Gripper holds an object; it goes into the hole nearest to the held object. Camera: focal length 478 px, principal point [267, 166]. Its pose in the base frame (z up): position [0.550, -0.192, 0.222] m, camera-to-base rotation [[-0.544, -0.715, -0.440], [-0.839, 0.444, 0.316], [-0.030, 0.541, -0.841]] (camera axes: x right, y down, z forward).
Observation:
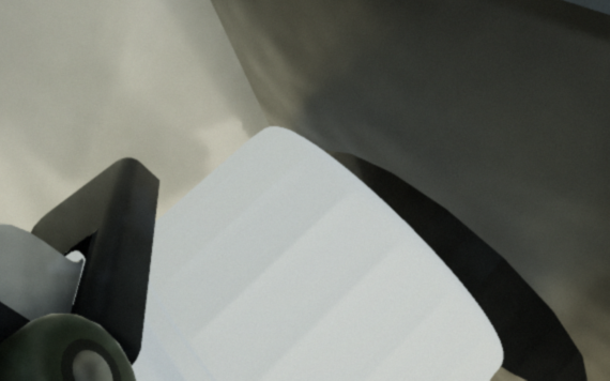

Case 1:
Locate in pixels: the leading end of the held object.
[374, 235]
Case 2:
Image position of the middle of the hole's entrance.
[424, 267]
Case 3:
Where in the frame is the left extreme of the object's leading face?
[272, 135]
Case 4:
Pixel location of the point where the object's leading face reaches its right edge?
[498, 357]
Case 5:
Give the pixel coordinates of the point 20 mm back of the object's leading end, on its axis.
[297, 310]
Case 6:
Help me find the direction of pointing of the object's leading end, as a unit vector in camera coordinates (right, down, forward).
[0.73, -0.67, 0.10]
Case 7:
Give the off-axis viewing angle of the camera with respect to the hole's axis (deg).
75
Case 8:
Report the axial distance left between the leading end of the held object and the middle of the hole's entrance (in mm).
3.3
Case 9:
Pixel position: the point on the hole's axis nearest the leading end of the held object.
[412, 279]
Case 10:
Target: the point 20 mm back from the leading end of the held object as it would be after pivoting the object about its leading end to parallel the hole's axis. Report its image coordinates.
[299, 312]
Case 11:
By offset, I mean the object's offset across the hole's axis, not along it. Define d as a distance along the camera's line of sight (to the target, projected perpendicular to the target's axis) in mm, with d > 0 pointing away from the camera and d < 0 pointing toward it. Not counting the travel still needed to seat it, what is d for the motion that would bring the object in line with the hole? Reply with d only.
4.9
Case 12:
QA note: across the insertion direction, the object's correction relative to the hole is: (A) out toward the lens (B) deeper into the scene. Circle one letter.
B
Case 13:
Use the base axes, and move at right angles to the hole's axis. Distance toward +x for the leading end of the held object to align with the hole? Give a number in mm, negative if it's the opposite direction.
-10.9
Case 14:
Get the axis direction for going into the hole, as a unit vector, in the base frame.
[0.00, -0.84, -0.54]
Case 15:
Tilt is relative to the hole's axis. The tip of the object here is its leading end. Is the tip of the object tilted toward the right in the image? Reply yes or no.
yes
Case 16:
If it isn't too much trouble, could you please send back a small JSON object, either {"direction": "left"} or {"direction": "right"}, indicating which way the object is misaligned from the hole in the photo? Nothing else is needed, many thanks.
{"direction": "left"}
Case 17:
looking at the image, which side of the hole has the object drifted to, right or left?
left
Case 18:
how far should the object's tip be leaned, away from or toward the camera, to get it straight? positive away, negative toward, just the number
+5°
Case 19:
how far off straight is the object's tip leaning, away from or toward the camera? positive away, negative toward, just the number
-5°
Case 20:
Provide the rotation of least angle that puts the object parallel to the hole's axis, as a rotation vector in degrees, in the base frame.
[5, 1, -2]
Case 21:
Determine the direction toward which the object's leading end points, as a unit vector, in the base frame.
[0.04, -0.88, -0.47]
